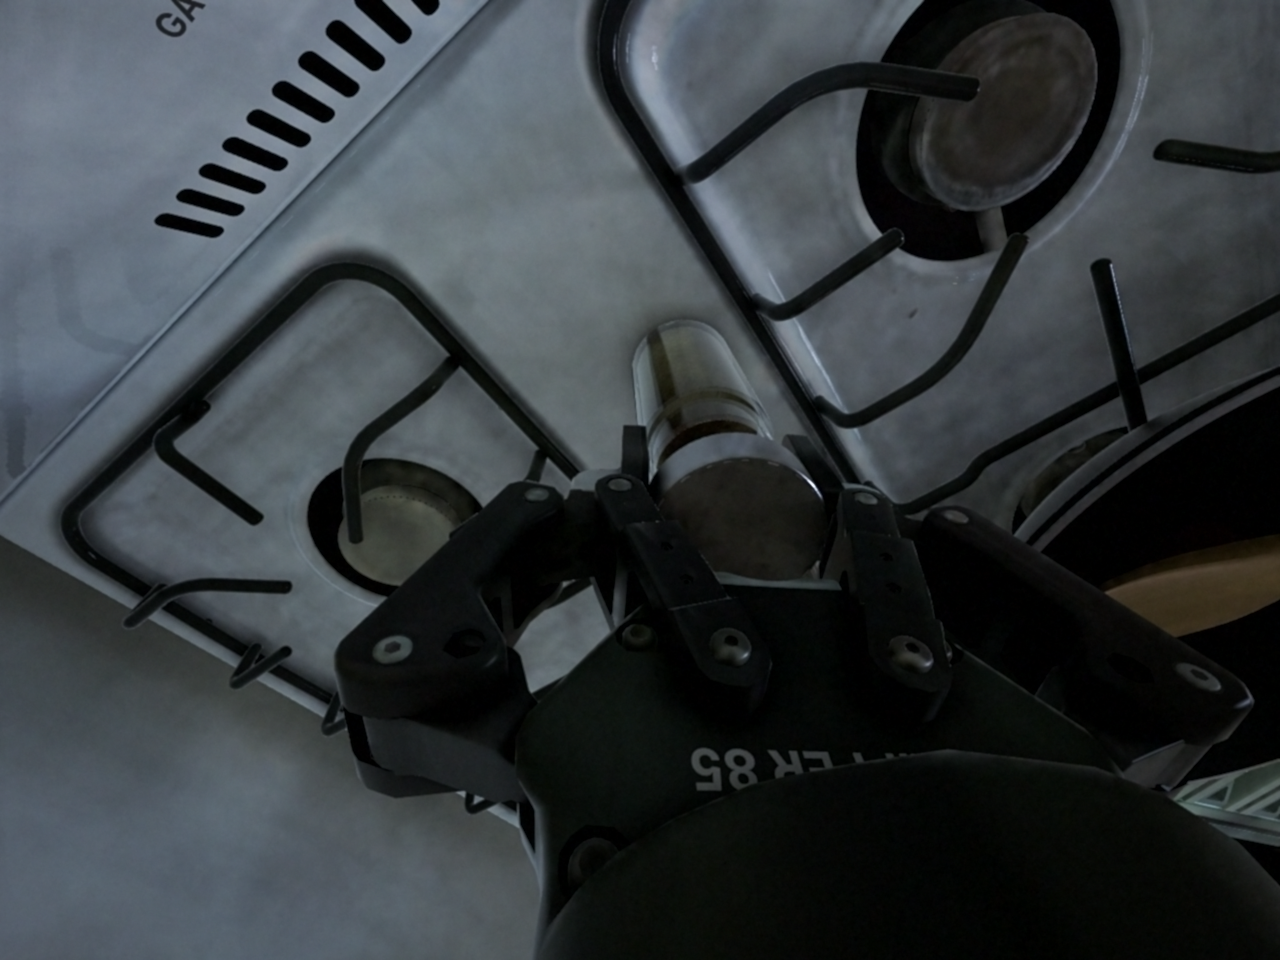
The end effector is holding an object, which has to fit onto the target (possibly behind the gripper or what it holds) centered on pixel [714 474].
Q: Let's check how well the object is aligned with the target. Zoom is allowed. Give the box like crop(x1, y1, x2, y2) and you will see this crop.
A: crop(570, 340, 840, 610)
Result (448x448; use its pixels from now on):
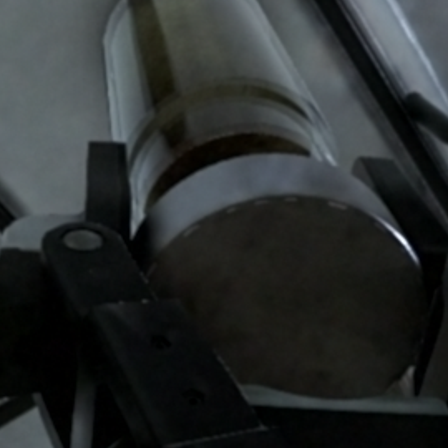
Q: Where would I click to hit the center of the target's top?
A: (240, 222)
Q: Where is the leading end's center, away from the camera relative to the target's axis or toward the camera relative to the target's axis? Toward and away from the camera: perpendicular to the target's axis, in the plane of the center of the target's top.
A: Toward
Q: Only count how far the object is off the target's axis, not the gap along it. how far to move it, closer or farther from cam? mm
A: farther, 1.7 mm
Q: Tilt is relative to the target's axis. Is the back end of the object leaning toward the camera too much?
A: Yes
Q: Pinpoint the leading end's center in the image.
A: (260, 281)
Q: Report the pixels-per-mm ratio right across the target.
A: 5.6
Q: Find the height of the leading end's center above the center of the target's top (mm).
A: 20.7 mm
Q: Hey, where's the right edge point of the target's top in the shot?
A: (347, 189)
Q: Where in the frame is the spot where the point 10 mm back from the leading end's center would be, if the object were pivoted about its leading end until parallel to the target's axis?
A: (272, 319)
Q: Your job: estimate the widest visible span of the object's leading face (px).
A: 284 px
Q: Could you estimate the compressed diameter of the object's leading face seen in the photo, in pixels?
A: 237 px
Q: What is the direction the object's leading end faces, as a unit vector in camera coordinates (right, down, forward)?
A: [-0.03, -0.47, 0.88]
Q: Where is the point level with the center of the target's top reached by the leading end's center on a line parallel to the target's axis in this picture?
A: (239, 214)
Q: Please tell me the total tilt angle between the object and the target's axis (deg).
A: 4°
